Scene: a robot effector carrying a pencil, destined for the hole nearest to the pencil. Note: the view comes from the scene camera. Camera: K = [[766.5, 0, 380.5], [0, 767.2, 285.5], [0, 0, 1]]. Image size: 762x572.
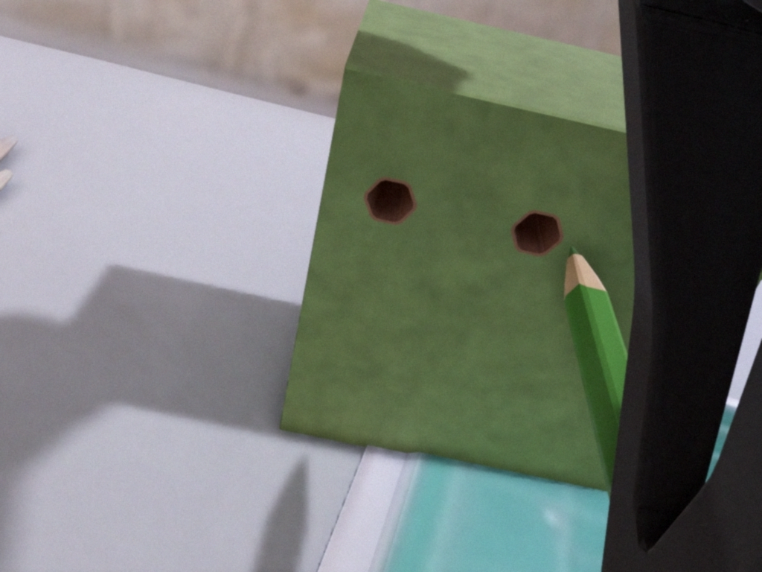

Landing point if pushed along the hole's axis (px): x=569, y=238

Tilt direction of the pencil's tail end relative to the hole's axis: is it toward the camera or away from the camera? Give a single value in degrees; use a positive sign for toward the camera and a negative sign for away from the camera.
1.2

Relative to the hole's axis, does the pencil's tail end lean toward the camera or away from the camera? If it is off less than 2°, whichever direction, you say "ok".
ok

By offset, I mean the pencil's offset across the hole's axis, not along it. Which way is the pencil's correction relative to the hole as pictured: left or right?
Left
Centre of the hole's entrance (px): x=537, y=233
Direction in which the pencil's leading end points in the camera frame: [0.08, -0.53, 0.85]

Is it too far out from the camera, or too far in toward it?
Too far out from the camera, 2.8 mm.
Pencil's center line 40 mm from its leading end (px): x=607, y=378
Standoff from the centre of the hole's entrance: 3.3 mm
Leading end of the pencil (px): x=571, y=247
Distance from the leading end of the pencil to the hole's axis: 6.4 mm
